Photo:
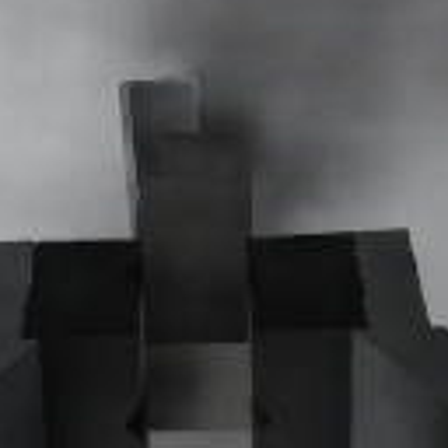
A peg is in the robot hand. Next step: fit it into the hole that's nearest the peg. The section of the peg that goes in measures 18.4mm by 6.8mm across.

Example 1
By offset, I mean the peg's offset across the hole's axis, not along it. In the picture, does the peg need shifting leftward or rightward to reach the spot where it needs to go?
It needs shifting leftward.

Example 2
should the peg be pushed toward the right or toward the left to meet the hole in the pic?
toward the left

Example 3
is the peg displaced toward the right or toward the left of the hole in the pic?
toward the right

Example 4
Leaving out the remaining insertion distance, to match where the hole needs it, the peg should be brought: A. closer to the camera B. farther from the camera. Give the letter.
A

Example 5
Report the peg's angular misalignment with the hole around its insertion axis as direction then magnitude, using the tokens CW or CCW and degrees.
CW 2.1
